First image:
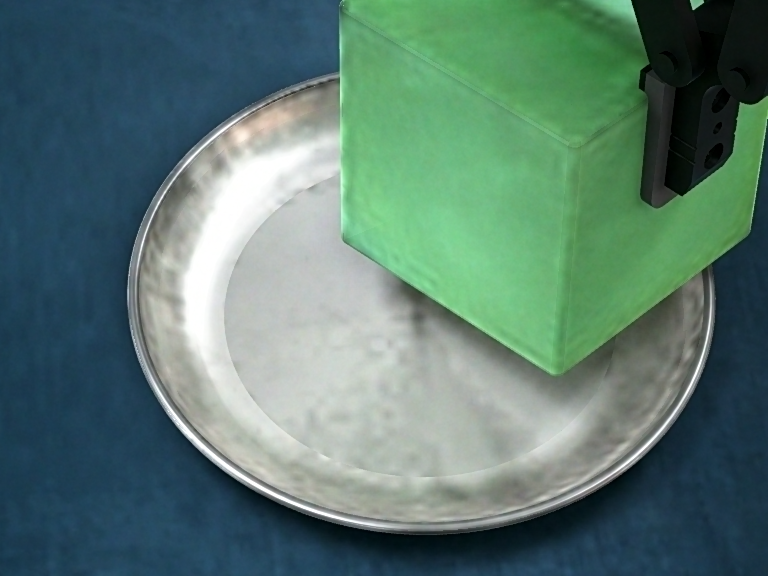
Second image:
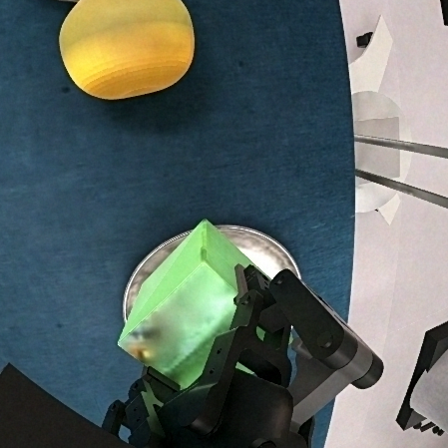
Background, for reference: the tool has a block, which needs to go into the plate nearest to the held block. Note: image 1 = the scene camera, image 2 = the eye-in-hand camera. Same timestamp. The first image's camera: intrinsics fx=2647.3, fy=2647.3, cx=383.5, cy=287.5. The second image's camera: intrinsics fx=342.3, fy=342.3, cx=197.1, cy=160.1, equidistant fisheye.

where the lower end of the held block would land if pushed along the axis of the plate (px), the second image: (206, 279)
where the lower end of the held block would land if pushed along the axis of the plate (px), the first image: (544, 256)
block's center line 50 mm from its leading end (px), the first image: (557, 76)
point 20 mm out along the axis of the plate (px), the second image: (221, 326)
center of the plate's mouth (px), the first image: (421, 280)

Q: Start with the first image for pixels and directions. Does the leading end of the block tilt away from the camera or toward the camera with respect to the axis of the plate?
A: toward

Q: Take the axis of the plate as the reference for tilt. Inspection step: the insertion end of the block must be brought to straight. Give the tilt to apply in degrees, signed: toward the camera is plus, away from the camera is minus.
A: -8°
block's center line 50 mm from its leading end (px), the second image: (209, 325)
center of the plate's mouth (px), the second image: (216, 311)
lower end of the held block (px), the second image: (208, 283)

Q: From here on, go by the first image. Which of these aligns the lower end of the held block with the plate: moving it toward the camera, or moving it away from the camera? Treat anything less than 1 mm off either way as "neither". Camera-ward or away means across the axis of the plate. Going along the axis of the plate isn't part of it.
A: toward

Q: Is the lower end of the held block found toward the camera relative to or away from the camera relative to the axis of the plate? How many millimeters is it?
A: away, 9.6 mm
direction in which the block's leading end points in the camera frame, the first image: [-0.01, 0.71, 0.71]
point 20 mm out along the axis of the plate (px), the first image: (423, 228)

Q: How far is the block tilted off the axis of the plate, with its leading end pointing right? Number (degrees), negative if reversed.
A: +1
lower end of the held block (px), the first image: (545, 238)
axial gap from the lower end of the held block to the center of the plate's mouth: 7.0 mm
